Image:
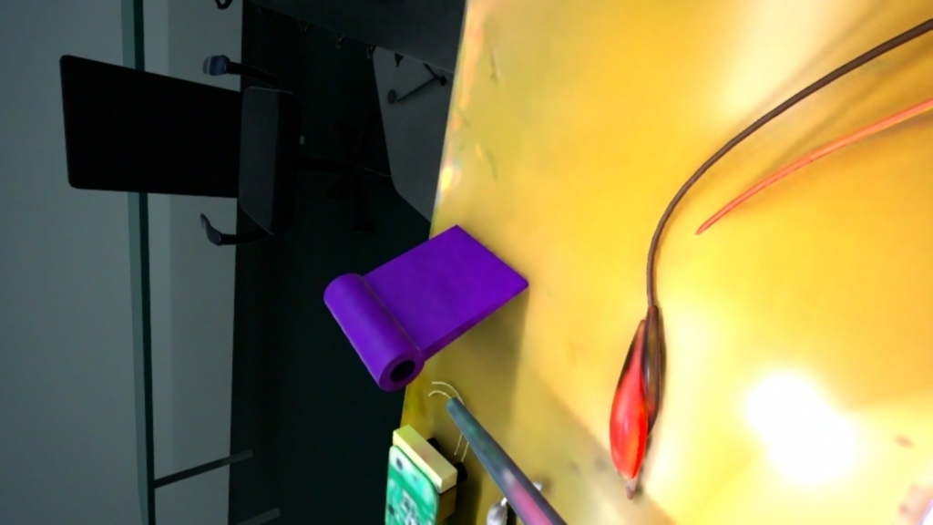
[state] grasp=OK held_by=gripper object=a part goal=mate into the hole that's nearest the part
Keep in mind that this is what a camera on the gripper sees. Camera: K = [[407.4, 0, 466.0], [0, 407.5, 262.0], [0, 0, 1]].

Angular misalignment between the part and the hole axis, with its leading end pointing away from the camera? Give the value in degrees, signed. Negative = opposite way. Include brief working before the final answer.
If it were straight, the part would be seen about 64° from end-on
It's seen about 71° from end-on
Its rear end leans 71 - 64 = 7° away from the camera, so its leading end points towards the camera
So: -7
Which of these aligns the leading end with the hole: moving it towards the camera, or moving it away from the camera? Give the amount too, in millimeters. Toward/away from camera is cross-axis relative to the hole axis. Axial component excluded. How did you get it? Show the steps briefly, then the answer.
Leading end at (451, 402), hole at (402, 371)
Gap along the axis ≈ 20.6 mm
Pushed straight in, it lands at (420, 363)
Its miss has a component of 4.7 px away from the camera
Scale that way ≈ 1.44 px/mm
Offset = 4.7 / 1.44 = 3.3 mm
So: 3.3 mm towards
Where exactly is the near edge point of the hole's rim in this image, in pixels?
(397, 364)
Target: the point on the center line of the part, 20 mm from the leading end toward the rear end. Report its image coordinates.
(487, 449)
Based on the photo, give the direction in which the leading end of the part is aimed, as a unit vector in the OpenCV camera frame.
[-0.61, -0.59, 0.53]
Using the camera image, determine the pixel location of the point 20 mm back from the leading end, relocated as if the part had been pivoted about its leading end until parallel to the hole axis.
(485, 447)
